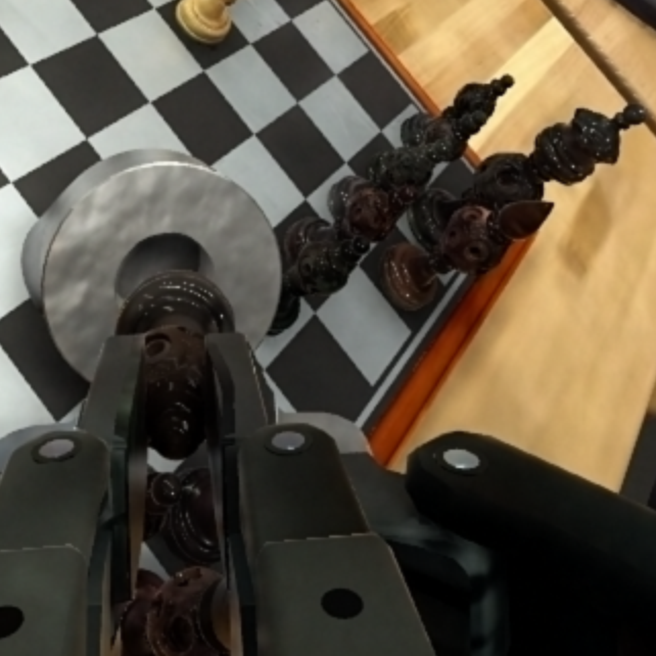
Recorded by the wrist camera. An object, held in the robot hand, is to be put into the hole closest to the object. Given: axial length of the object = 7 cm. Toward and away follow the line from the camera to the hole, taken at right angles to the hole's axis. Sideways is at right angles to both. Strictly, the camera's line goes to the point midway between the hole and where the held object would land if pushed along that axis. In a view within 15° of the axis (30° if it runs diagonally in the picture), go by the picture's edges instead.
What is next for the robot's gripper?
Swing the object's back end 6 degrees right and 9 degrees to the far side, pivoting on its leading end. Shift the object 3.3 mm right and 4.7 mm to the far side. Then slide it straight in.

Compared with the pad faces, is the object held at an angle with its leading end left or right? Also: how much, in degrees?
0 degrees
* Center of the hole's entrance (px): (166, 283)
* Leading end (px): (175, 328)
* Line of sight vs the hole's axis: 18 degrees
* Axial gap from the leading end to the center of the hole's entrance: 48.0 mm
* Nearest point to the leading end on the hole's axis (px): (196, 338)
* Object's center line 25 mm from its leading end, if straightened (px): (195, 368)
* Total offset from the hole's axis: 5.8 mm
